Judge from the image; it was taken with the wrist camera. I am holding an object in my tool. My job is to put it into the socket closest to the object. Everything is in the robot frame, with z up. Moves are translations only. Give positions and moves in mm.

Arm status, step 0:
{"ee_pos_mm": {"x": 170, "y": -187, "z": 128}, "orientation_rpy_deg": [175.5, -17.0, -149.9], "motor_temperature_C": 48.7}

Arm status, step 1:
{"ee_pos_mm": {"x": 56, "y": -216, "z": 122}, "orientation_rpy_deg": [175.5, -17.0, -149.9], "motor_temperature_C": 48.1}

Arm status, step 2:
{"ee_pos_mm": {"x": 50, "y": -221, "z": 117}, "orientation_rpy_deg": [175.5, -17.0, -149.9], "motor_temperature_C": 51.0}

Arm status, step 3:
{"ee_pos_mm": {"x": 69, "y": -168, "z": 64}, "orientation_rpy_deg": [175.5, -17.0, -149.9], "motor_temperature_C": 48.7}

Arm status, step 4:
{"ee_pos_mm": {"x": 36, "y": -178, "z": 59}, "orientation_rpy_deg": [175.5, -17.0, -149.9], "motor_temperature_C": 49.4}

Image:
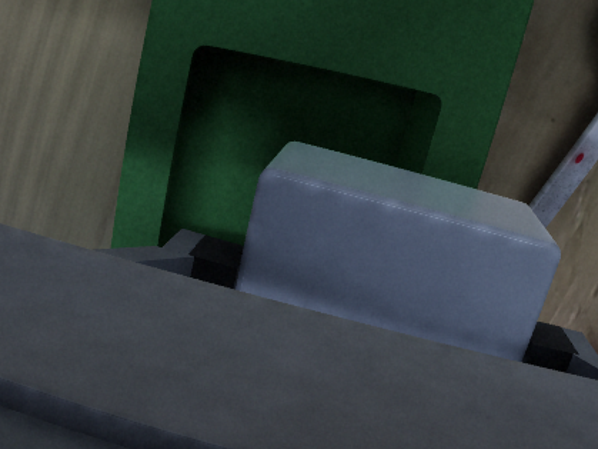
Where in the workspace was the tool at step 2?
{"x": 50, "y": -221, "z": 117}
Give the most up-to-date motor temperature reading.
49.4 C
